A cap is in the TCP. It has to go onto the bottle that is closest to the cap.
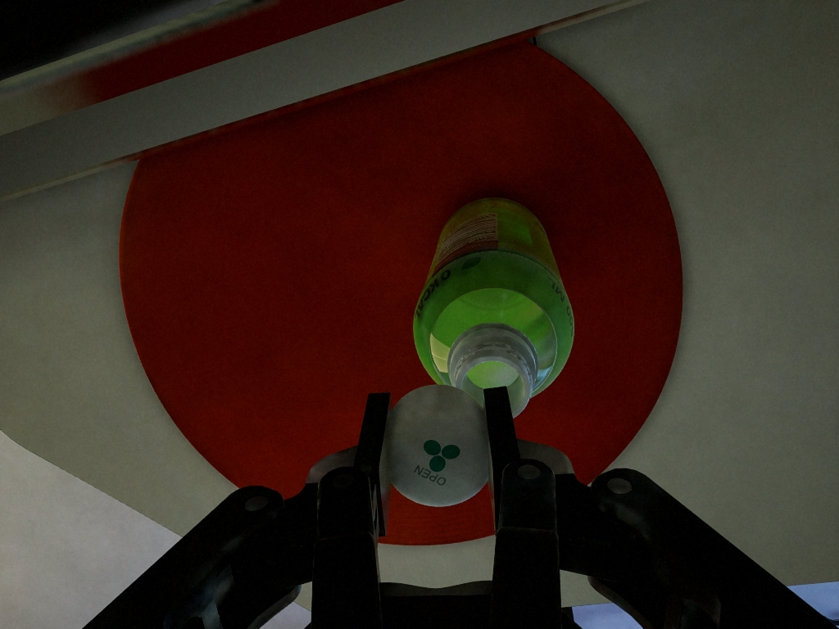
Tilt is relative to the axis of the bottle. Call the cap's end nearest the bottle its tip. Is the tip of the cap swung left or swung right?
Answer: It's swung left.
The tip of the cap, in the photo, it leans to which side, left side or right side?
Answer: left
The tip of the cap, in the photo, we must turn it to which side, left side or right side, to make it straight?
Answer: right
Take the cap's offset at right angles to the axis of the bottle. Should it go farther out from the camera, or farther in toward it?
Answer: Farther in toward the camera, 0.9 mm.
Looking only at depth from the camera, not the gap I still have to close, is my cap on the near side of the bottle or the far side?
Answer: It's on the far side.
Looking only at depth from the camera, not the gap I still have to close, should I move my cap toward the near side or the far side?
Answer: Toward the near side.
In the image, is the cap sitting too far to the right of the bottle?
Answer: No
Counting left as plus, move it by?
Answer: -15.6 mm
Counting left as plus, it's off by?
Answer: 15.6 mm
